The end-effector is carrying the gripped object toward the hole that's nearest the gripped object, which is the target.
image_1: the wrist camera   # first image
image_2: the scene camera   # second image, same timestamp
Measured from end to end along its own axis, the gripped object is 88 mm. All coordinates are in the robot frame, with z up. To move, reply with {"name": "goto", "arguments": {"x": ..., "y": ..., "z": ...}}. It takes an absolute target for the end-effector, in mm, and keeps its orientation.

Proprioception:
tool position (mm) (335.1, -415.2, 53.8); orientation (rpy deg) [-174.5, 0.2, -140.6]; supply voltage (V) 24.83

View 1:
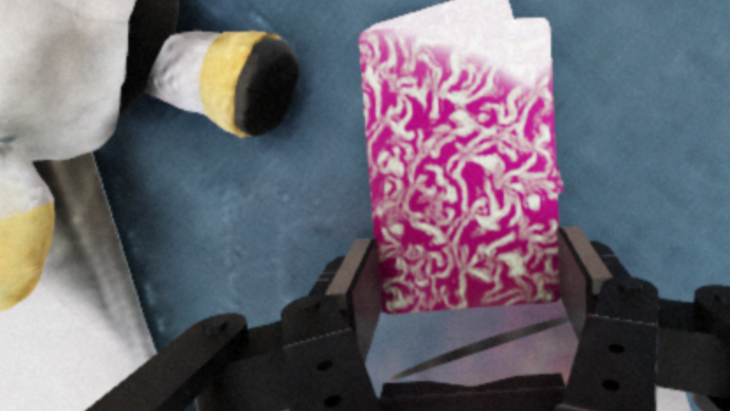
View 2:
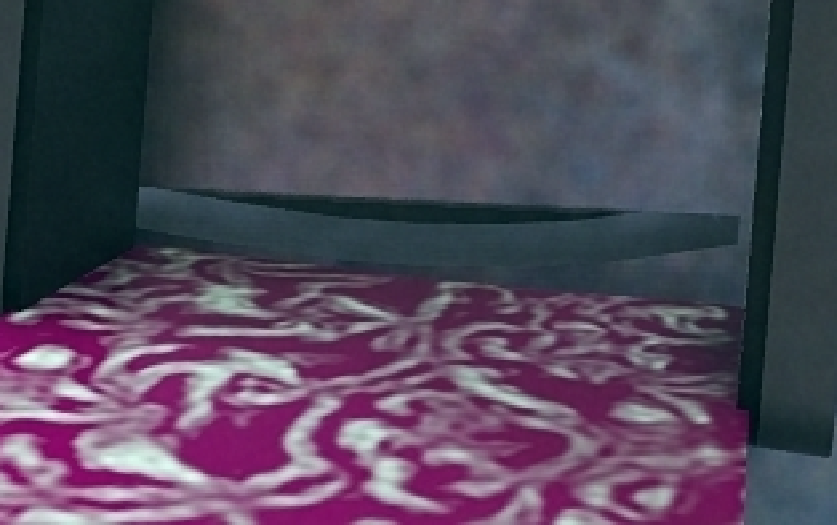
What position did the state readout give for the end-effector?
(335.1, -415.2, 53.8)

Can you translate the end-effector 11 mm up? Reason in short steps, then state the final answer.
Now at (335.1, -415.2, 53.8)
Move by (0.0, 0.0, 11.0)
x: 335.1 + 0.0 = 335.1
y: -415.2 + 0.0 = -415.2
z: 53.8 + 11.0 = 64.8
Answer: {"name": "goto", "arguments": {"x": 335.1, "y": -415.2, "z": 64.8}}
